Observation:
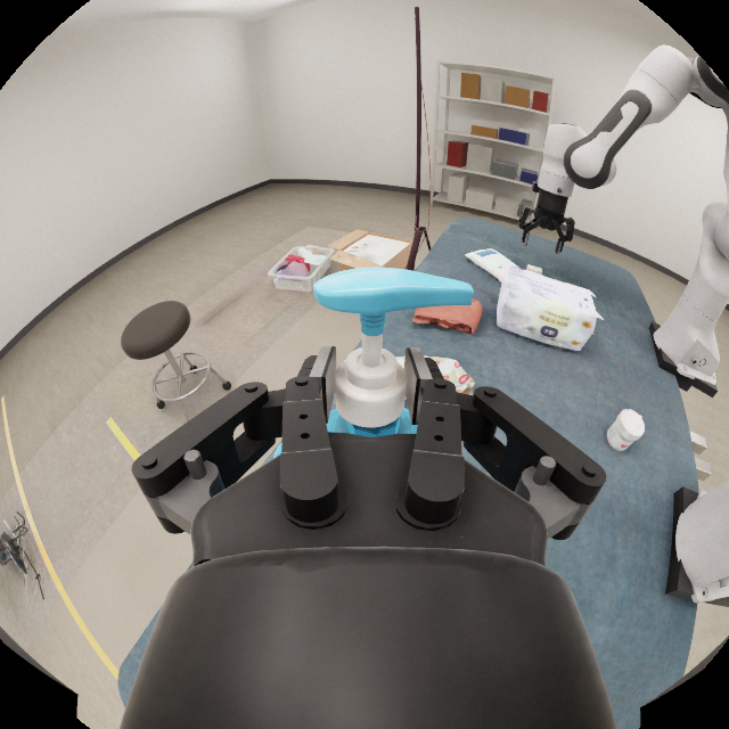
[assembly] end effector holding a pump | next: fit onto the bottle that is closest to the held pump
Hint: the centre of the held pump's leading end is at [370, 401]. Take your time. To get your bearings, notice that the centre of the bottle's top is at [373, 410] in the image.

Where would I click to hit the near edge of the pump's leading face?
[370, 427]
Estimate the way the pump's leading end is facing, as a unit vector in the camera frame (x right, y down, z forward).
[-0.01, 0.79, 0.61]
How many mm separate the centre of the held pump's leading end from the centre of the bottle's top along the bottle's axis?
6.9 mm
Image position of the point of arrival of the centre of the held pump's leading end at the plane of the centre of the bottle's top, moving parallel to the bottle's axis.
[370, 409]
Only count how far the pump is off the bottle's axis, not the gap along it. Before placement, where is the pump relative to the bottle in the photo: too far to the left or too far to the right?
It's too far to the left.
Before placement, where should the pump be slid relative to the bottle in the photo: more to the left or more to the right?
It should be slid more to the right.
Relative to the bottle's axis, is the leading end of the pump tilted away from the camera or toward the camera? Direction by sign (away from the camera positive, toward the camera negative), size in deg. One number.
-8
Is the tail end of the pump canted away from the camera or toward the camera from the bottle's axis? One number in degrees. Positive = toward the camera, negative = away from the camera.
-8
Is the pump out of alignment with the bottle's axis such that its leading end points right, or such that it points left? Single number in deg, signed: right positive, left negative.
-2
